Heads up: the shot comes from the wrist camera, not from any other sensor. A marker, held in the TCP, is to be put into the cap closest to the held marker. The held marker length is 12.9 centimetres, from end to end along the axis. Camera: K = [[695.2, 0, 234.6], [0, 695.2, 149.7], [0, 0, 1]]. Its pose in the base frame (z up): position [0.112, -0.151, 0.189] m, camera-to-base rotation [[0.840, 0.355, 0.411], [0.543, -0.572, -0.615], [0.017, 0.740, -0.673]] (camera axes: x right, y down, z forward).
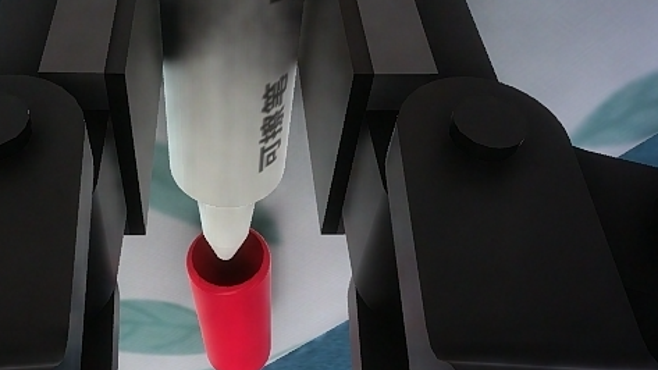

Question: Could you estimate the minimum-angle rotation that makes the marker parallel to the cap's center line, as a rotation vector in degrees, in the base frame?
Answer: [-1, -1, 5]
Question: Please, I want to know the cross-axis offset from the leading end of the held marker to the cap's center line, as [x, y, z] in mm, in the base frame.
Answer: [0.3, 0.2, -0.1]
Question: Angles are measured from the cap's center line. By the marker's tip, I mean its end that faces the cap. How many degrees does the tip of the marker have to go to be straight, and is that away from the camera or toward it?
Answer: 2°, toward the camera
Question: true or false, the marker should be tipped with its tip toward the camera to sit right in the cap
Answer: true
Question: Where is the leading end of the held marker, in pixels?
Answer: x=225, y=253
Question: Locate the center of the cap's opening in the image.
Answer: x=227, y=254
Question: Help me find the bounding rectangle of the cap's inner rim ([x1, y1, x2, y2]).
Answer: [191, 225, 263, 286]
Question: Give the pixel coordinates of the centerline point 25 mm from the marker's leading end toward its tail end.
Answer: x=227, y=166
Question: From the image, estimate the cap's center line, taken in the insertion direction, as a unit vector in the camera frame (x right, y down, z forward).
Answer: [0.06, 0.67, 0.74]
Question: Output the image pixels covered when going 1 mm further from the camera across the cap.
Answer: 4.6
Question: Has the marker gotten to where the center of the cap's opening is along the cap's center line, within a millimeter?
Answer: yes
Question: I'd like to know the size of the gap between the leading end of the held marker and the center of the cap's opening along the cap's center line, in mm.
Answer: 0.7
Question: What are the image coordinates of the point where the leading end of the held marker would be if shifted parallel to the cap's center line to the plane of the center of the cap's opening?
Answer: x=225, y=255
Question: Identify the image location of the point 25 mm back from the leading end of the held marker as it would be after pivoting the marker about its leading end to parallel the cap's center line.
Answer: x=214, y=163
